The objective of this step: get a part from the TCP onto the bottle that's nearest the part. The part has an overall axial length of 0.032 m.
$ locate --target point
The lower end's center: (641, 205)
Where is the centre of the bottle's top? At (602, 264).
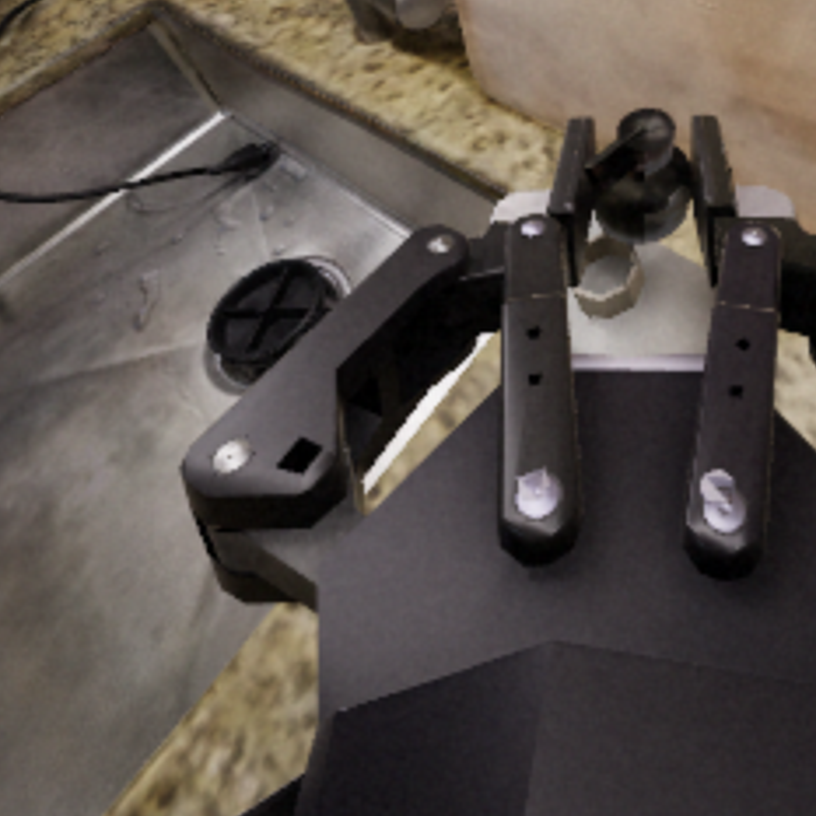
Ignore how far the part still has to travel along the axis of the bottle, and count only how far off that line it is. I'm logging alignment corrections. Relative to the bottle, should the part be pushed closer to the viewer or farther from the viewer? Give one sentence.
It should be pushed closer to the viewer.
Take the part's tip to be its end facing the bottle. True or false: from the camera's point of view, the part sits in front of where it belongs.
False
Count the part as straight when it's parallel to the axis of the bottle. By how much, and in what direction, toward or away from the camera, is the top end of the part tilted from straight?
3.6° toward the camera
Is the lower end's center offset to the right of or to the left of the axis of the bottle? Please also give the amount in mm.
14.3 mm right
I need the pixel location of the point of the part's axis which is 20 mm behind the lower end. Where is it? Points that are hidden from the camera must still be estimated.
(644, 156)
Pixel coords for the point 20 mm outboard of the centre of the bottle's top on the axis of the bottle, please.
(586, 218)
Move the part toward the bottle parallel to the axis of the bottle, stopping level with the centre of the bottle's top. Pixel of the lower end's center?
(645, 218)
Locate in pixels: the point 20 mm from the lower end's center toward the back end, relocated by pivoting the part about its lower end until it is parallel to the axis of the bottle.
(628, 156)
